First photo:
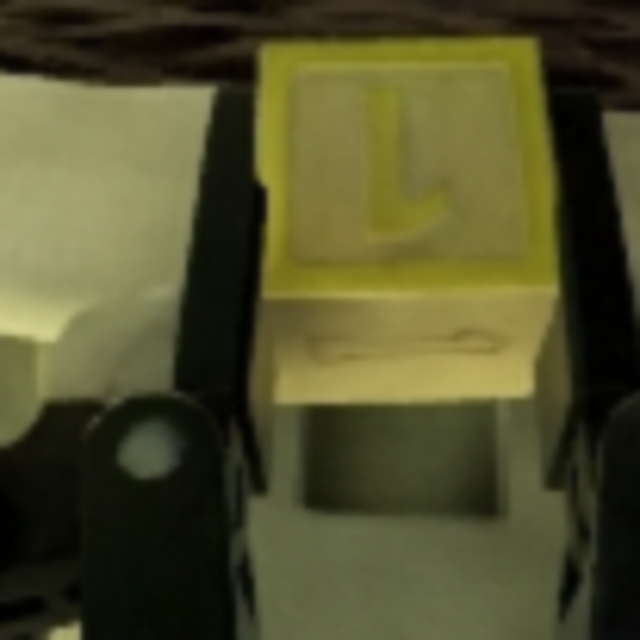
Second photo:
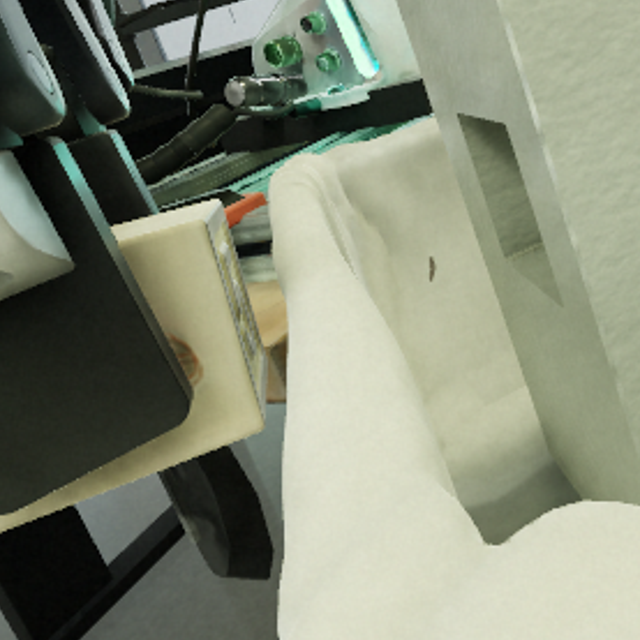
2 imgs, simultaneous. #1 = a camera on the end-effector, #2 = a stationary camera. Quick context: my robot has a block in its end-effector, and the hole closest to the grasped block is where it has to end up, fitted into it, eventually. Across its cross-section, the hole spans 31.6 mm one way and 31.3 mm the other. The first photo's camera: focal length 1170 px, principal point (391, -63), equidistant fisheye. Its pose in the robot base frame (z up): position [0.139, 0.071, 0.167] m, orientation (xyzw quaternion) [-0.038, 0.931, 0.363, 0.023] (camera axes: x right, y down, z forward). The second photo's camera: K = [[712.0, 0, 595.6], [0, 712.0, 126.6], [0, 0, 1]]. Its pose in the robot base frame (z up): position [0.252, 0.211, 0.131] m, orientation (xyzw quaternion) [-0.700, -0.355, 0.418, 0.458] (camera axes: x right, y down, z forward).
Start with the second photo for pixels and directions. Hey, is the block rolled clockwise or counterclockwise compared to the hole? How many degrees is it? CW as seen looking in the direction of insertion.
Counterclockwise, 4°

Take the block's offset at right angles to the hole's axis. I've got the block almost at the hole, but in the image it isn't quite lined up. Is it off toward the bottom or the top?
top

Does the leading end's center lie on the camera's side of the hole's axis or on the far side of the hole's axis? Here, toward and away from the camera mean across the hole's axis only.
Camera's side

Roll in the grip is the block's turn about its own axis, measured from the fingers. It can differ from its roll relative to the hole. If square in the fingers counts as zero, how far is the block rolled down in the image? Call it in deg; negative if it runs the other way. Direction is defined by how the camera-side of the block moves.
-2

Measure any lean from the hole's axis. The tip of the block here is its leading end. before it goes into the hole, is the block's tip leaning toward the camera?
no

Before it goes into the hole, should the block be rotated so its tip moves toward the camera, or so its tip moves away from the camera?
It should be rotated so its tip moves toward the camera.

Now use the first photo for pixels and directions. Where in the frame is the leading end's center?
(399, 287)

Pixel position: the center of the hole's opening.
(404, 420)

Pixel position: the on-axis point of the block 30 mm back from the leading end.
(405, 158)

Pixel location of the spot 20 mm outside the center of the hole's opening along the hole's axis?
(409, 362)

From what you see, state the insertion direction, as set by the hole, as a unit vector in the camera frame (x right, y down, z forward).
[-0.02, 0.74, 0.68]

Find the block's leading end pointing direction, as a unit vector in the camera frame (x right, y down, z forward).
[-0.01, 0.67, 0.74]

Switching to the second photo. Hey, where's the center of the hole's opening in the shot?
(505, 202)

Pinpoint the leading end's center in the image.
(241, 301)

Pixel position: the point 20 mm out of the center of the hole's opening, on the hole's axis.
(395, 247)

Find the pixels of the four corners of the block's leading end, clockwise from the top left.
(220, 197), (269, 364), (266, 431), (204, 218)

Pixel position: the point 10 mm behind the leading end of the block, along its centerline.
(166, 325)

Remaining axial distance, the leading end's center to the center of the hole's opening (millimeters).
43 mm

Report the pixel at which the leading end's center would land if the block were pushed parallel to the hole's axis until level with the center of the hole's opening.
(506, 194)

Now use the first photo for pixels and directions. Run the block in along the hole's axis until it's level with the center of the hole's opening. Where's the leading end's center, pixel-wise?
(390, 430)

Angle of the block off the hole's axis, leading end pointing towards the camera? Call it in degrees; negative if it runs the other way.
-5

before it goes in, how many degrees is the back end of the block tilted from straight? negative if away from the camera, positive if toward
+5°
